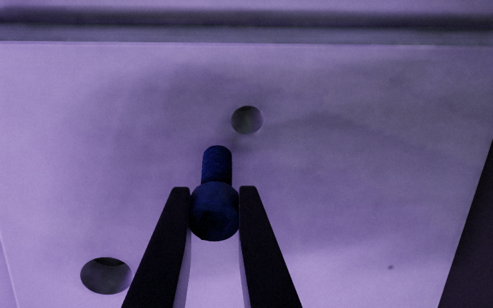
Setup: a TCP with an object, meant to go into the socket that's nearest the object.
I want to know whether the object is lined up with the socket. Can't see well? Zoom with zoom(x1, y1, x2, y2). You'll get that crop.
zoom(100, 60, 280, 240)
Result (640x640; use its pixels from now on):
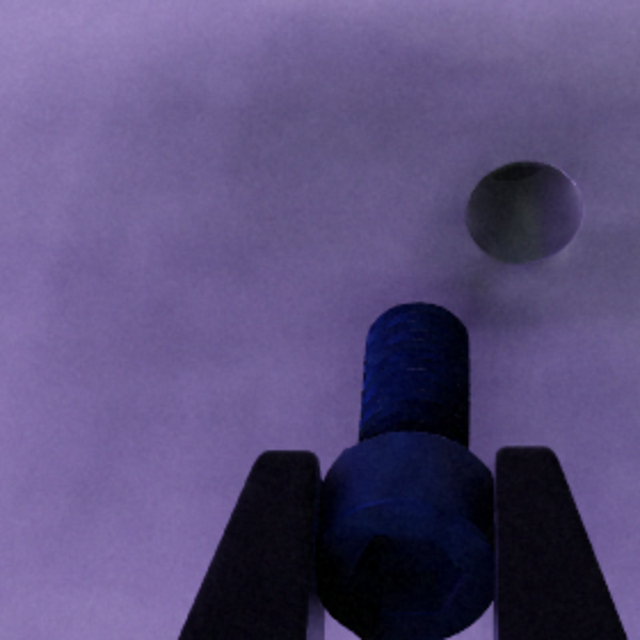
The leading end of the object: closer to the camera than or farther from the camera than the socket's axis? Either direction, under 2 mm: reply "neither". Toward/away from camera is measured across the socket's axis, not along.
Farther
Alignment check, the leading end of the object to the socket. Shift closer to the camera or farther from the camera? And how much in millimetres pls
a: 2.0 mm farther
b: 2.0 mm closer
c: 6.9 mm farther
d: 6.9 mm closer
d
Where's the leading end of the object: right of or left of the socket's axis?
Left
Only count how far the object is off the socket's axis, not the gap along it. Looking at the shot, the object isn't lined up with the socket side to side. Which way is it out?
Left
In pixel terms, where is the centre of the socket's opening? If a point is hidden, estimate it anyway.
(524, 213)
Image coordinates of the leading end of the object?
(417, 341)
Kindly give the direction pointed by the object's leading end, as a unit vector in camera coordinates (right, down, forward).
[-0.01, -0.54, 0.84]
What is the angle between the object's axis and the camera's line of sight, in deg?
32.8 degrees
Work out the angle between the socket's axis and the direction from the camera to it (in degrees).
29.4 degrees
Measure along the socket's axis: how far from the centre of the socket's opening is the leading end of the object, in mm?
5.7 mm
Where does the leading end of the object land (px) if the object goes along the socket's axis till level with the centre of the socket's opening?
(414, 303)
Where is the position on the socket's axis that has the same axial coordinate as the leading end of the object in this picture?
(531, 249)
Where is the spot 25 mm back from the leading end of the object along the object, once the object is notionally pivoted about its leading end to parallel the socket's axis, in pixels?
(434, 539)
